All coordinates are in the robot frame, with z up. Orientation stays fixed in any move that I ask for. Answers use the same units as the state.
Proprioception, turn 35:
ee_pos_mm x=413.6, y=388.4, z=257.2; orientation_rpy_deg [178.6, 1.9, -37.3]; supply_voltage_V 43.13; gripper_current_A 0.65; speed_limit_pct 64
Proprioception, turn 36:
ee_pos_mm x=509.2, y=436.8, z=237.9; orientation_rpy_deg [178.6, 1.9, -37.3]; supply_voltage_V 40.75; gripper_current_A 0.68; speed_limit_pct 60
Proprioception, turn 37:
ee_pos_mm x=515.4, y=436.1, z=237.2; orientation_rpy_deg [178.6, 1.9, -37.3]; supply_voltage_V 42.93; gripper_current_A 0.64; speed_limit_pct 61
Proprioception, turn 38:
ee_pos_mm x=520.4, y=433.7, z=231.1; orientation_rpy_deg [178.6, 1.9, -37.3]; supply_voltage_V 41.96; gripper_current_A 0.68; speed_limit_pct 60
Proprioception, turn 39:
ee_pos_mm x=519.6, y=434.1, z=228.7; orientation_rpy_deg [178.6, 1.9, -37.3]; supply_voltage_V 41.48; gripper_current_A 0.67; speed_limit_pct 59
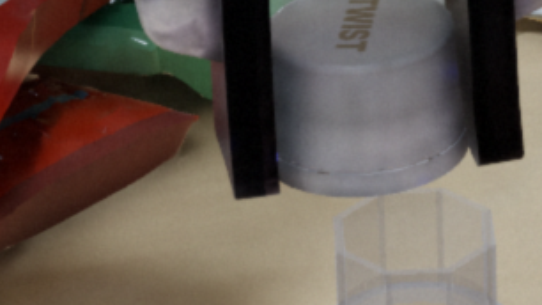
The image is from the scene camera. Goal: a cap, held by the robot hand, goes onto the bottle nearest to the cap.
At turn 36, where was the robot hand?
x=509.2, y=436.8, z=237.9
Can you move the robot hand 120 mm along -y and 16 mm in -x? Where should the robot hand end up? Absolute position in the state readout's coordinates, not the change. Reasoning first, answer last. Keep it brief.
Now at x=519.6, y=434.1, z=228.7
Move by x=-16.0, y=-120.0, z=0.0
x: 519.6 - 16.0 = 503.6
y: 434.1 - 120.0 = 314.1
z: 228.7 + 0.0 = 228.7
=> x=503.6, y=314.1, z=228.7
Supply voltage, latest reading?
41.48 V
